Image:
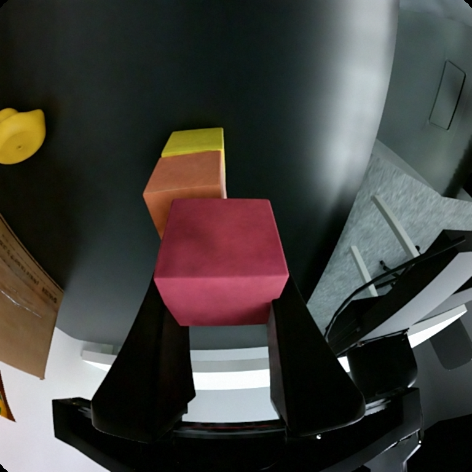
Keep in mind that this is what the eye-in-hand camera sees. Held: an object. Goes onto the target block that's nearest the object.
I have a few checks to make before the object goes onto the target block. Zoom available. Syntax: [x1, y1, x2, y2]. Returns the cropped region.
[110, 90, 370, 350]
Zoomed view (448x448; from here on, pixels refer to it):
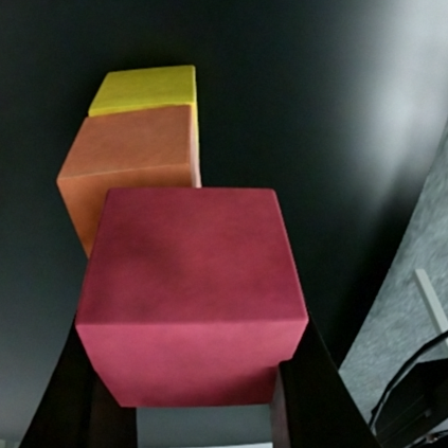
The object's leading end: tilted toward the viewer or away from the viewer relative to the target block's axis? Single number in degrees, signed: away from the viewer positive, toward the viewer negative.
0
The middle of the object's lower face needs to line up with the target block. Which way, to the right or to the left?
left
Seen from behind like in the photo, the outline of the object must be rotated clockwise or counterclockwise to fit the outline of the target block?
counterclockwise
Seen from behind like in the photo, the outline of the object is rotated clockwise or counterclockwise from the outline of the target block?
clockwise
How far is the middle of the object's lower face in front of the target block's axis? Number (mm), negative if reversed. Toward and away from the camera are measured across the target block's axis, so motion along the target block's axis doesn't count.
5.5
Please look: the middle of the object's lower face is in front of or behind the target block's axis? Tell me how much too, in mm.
in front, 5.5 mm
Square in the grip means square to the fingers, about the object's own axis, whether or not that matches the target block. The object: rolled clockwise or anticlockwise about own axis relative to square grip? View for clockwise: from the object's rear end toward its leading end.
clockwise
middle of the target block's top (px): [134, 224]
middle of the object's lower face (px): [190, 243]
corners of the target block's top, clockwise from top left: [53, 179], [190, 163], [204, 262], [92, 271]
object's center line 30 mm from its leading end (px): [190, 353]
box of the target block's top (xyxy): [53, 163, 204, 271]
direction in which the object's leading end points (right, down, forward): [-0.05, -0.72, 0.69]
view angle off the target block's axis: 43°
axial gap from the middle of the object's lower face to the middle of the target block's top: 11.1 mm
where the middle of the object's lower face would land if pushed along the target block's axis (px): [190, 213]
